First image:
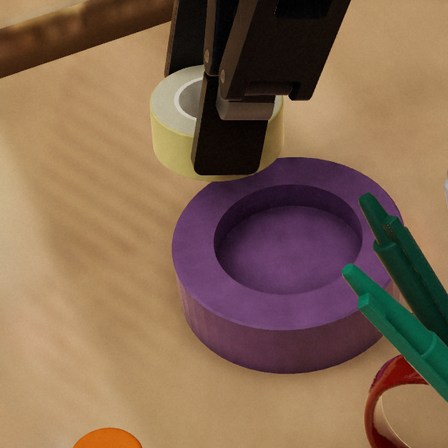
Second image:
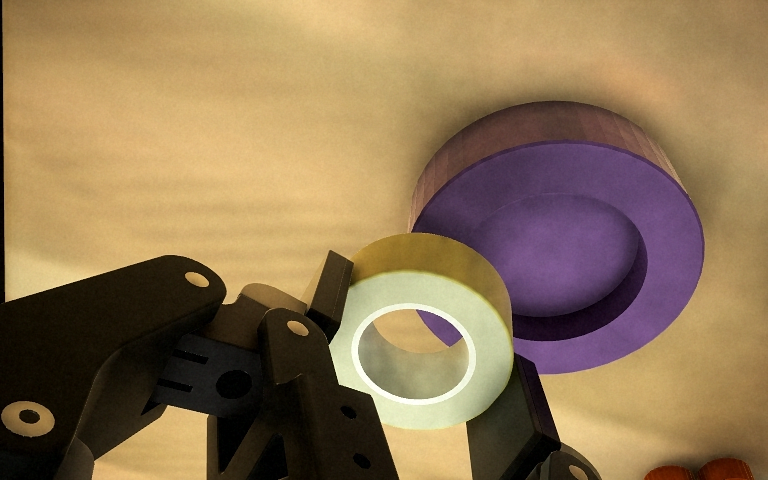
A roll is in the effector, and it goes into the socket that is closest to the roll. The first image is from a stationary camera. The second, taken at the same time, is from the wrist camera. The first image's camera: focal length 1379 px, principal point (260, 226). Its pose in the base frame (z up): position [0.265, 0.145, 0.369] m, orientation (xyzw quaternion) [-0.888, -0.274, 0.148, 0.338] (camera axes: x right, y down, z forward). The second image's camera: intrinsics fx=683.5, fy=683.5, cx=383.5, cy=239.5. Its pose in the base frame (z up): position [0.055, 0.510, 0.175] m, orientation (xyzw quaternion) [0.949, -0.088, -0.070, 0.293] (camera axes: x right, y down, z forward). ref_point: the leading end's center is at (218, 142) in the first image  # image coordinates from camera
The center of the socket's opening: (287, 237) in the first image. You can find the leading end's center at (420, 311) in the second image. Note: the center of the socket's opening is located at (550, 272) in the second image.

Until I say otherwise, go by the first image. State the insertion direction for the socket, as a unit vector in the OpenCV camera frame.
[0.08, 0.68, 0.73]
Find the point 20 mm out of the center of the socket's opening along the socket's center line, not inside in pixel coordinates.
(284, 196)
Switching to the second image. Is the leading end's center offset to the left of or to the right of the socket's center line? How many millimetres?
34 mm left
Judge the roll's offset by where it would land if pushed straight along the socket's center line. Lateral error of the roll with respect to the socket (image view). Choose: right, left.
Left
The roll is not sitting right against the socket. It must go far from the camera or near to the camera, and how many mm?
Far from the camera, by 6 mm.
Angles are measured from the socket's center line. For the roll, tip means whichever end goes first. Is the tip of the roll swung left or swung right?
It's swung right.
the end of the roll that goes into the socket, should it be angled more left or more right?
left
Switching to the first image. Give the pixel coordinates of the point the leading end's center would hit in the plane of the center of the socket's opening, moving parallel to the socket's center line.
(224, 185)
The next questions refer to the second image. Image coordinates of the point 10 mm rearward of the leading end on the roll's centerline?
(416, 335)
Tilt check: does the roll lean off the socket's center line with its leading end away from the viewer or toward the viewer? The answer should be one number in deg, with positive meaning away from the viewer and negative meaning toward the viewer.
7
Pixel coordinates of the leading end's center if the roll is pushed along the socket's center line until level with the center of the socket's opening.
(423, 262)
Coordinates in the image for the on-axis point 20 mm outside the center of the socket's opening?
(559, 321)
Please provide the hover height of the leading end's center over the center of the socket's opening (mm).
21
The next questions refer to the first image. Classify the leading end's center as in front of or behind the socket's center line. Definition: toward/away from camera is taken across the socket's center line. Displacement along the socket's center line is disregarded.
Behind
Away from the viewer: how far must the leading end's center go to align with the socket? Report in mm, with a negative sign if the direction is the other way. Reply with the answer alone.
-29
